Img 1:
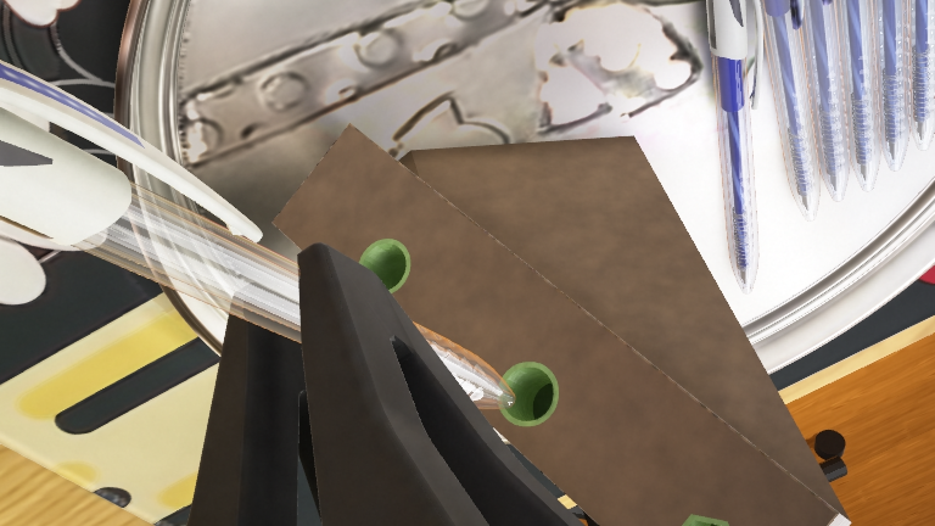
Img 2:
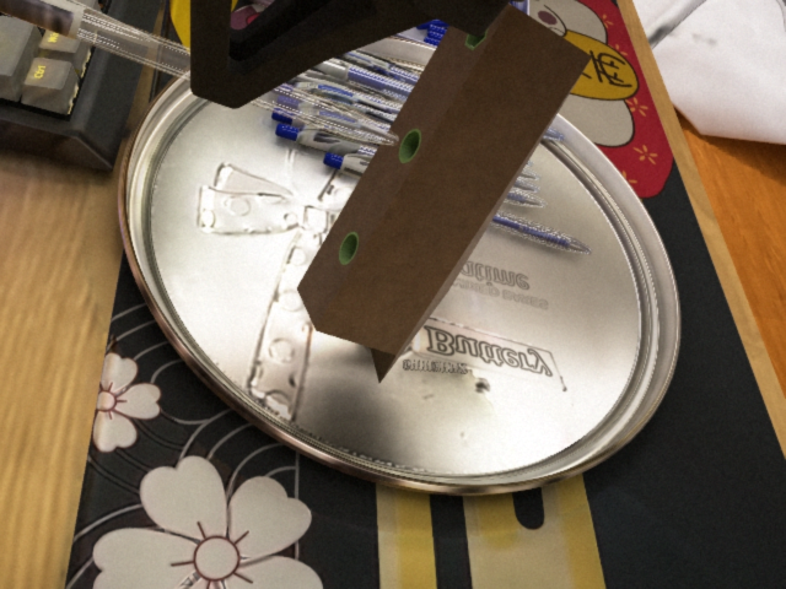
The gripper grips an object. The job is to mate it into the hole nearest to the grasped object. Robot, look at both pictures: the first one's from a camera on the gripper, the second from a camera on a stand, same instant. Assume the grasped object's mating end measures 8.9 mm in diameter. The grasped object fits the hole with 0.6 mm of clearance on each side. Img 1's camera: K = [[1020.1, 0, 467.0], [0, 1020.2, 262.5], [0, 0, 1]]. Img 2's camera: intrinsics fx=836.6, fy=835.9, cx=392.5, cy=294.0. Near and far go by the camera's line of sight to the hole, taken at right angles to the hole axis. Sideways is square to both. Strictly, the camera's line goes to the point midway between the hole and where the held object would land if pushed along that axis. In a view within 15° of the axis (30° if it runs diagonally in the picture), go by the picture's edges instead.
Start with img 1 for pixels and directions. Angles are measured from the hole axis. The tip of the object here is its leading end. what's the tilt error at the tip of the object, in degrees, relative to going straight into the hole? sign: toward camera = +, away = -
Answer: +4°

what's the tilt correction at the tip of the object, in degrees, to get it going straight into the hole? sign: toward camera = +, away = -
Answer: -4°

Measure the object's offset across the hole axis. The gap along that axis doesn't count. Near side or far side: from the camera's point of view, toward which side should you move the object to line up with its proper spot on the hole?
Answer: Near side

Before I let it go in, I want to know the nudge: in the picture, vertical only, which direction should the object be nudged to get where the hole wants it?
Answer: Up

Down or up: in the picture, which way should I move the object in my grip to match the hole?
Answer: up
